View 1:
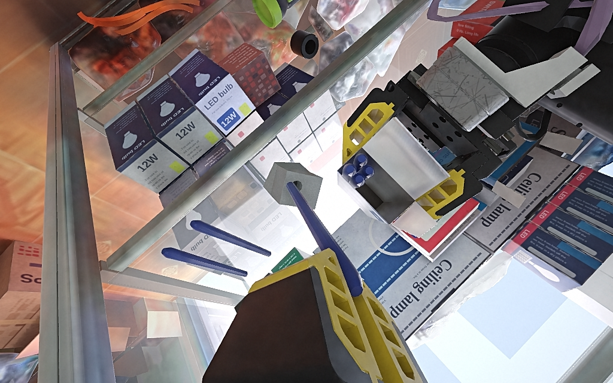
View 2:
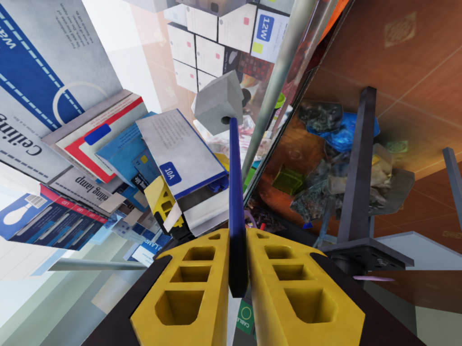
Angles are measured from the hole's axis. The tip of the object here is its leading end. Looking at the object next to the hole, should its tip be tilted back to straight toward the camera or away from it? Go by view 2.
Its tip should be tilted back toward the camera.
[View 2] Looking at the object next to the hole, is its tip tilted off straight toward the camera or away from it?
Its tip is tilted off away from the camera.
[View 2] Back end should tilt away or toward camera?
away
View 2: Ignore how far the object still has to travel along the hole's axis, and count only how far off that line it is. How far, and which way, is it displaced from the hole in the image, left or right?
7.0 mm right
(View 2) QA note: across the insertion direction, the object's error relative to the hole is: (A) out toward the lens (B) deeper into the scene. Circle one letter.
A
